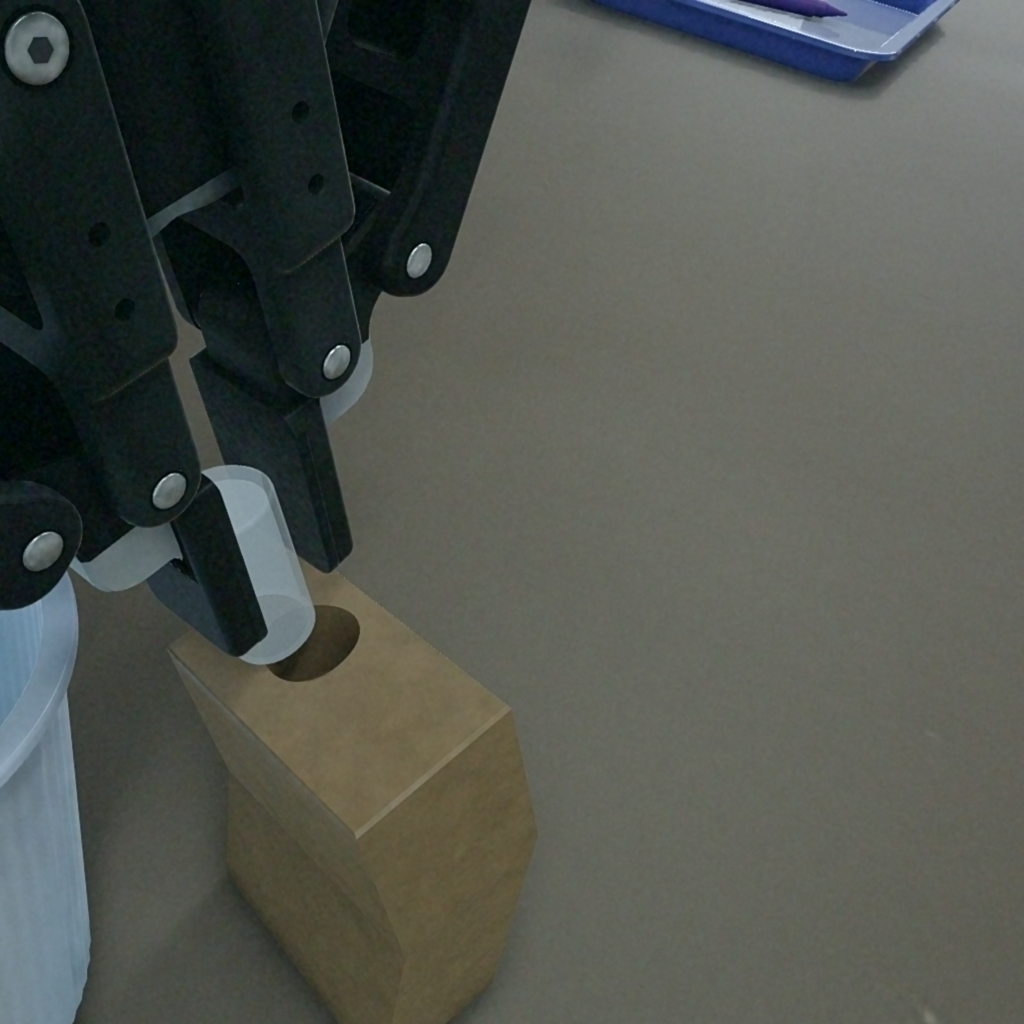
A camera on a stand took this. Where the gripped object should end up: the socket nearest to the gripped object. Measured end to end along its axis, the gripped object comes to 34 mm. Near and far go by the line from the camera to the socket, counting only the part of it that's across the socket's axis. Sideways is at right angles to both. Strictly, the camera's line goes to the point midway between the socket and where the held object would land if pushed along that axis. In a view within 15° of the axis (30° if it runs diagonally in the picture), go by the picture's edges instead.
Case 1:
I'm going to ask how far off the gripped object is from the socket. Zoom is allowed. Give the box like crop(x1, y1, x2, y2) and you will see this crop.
crop(70, 430, 400, 760)
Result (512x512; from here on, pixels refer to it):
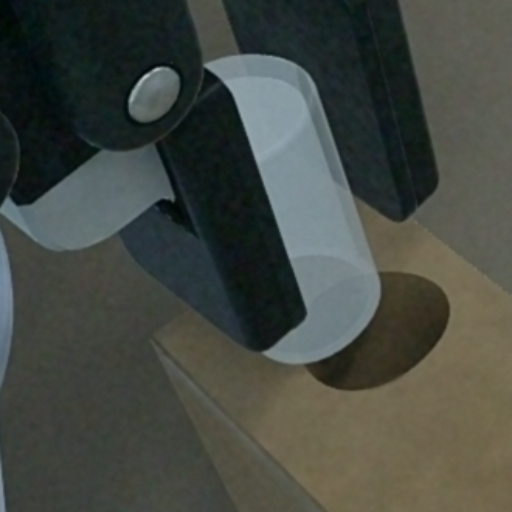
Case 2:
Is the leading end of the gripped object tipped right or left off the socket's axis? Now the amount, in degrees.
left, 2 degrees
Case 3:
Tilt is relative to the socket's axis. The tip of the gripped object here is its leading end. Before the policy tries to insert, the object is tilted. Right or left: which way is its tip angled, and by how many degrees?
Left, 2 degrees
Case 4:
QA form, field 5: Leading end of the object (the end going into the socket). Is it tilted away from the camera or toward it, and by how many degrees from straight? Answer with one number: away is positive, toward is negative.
10°
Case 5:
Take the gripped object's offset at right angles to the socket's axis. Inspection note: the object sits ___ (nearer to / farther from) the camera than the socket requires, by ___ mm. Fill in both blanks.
Farther from, 3.8 mm
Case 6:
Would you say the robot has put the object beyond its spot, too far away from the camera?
Yes
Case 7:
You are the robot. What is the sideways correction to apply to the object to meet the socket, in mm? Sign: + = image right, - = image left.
+5.4 mm
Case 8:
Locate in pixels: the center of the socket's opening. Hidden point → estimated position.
[371, 327]
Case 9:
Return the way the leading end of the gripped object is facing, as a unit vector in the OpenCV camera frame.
[0.03, 0.63, 0.77]
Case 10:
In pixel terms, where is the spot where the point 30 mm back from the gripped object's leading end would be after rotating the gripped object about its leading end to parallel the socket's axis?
[227, 104]
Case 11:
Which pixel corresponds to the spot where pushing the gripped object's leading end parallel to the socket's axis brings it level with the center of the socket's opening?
[317, 323]
